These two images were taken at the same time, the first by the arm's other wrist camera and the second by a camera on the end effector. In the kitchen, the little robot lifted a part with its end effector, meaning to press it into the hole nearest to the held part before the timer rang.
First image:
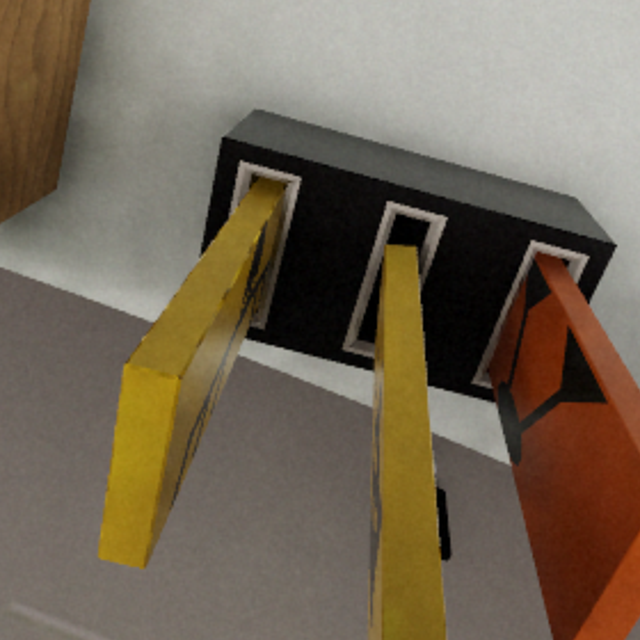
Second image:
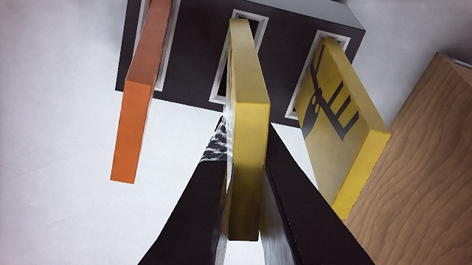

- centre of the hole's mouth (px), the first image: (392,286)
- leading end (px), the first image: (394,305)
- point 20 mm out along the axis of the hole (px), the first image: (391,334)
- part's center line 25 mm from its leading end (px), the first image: (395,389)
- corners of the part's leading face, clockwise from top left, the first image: (384,243), (416,245), (402,359), (374,357)
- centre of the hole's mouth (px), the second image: (237,61)
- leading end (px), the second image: (236,62)
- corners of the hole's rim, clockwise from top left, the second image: (236,14), (262,20), (237,103), (214,98)
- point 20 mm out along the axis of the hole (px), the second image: (239,84)
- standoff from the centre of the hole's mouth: 4.8 mm
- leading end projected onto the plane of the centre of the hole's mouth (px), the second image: (235,56)
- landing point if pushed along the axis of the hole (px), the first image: (394,294)

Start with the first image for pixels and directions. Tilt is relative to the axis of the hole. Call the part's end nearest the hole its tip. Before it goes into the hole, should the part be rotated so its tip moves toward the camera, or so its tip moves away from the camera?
It should be rotated so its tip moves away from the camera.

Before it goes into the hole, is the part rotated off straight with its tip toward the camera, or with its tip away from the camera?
It's rotated with its tip toward the camera.

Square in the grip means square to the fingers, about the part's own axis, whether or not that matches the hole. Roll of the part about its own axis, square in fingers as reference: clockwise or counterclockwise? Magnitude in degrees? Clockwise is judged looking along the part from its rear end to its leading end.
1 deg clockwise

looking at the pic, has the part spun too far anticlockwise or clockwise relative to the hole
anticlockwise

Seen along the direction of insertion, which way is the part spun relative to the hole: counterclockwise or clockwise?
It's spun counterclockwise.

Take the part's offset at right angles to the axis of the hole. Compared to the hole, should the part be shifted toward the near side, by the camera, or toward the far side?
Toward the near side, 2.1 mm.

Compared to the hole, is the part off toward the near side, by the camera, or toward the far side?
Toward the far side, 2.1 mm.

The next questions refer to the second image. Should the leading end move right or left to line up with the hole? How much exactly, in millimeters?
0.4 mm right
